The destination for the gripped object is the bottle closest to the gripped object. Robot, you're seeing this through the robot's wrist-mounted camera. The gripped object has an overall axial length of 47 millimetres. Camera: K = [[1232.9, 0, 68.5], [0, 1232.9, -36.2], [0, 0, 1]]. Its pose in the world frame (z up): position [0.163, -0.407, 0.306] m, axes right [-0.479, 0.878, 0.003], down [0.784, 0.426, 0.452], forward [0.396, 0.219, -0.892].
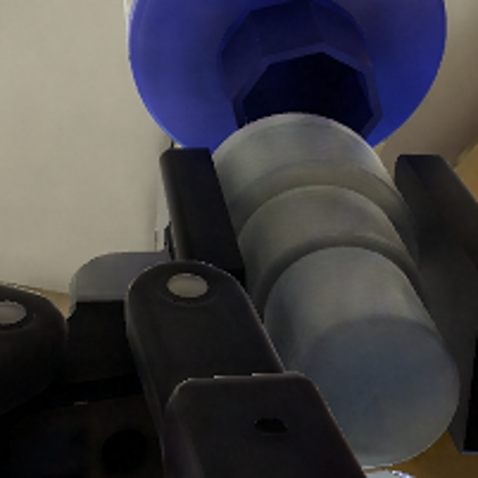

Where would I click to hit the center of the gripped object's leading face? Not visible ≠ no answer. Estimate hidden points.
(291, 206)

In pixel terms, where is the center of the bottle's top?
(307, 109)

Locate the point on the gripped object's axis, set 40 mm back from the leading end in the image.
(355, 354)

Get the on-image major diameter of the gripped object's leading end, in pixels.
198 px

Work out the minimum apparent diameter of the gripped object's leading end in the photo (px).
182 px

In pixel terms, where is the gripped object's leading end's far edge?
(318, 292)

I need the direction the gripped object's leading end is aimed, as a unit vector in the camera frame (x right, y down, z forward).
[0.00, -0.21, 0.98]

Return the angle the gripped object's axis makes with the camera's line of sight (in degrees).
25°

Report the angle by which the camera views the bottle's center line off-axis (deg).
35°

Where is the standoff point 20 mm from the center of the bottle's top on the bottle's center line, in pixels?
(334, 194)

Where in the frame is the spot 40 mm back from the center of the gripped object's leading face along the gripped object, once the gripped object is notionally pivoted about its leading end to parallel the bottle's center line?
(350, 432)

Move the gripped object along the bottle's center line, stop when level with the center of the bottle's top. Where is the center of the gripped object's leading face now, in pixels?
(278, 155)

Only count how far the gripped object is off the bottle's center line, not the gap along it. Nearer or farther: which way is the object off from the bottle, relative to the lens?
Farther

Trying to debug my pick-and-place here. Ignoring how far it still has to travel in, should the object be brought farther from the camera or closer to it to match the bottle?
Closer

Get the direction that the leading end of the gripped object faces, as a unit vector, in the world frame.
[0.22, 0.13, -0.97]

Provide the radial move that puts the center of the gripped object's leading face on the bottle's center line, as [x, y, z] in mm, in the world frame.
[-8.8, -0.7, 0.0]

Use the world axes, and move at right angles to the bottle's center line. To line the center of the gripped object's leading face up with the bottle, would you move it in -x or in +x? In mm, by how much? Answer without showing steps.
-x, 8.8 mm

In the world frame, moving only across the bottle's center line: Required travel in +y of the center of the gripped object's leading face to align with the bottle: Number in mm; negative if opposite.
-0.7

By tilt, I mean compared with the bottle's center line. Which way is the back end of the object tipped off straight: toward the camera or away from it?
The back end is tipped toward the camera.

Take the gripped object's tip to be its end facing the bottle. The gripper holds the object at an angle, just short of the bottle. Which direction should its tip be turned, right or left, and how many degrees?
Right, 4 degrees

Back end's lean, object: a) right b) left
a
